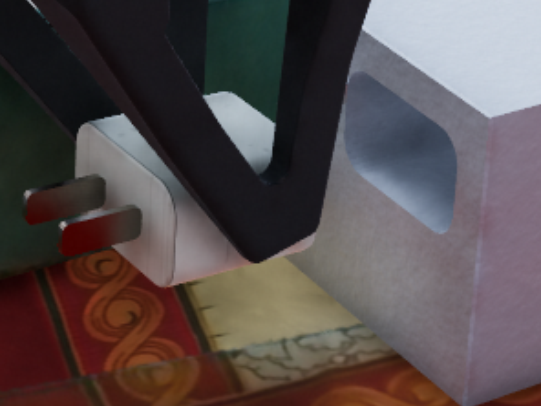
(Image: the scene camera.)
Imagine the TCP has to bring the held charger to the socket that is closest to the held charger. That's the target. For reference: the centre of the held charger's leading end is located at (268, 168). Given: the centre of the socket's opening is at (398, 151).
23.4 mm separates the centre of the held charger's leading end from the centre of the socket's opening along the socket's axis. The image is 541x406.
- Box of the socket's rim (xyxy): [344, 72, 456, 232]
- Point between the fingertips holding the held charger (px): (222, 214)
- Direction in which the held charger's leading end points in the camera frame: [0.80, -0.19, 0.57]
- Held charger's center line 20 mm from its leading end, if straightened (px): (173, 194)
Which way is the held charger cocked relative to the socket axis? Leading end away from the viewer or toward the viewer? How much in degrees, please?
1° away
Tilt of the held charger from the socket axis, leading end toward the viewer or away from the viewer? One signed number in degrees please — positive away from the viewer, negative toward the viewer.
1
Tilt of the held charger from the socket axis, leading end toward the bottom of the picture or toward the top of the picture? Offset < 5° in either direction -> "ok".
ok
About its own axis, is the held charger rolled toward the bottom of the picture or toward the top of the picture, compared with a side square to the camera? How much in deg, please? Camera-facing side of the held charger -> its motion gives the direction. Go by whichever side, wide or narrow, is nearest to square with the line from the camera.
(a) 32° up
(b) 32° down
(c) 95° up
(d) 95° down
b
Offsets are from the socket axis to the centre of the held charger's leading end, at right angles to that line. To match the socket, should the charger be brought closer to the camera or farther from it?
Closer
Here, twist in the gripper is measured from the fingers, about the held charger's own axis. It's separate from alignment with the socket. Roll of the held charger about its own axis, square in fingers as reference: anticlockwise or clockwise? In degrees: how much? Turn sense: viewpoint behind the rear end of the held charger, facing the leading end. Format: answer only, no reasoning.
8° clockwise
